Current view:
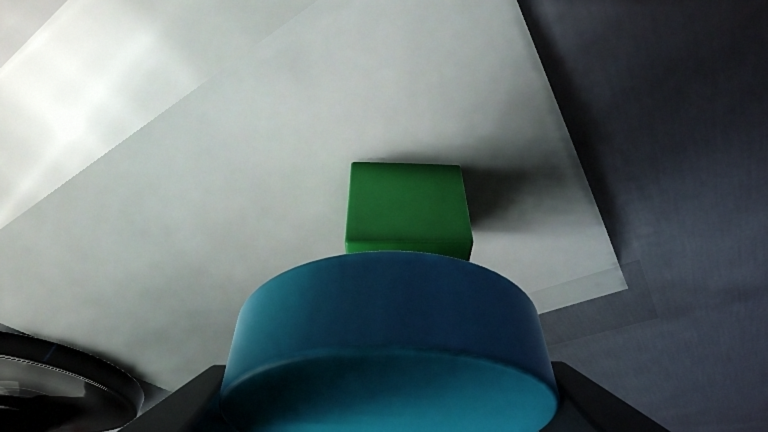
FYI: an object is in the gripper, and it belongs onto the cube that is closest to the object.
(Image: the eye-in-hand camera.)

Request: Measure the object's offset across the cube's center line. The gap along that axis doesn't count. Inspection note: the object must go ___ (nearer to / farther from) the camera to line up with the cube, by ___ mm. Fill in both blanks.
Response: Farther from, 11.4 mm
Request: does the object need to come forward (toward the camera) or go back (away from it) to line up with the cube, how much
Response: back, 11.4 mm
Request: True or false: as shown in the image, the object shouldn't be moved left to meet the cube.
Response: True
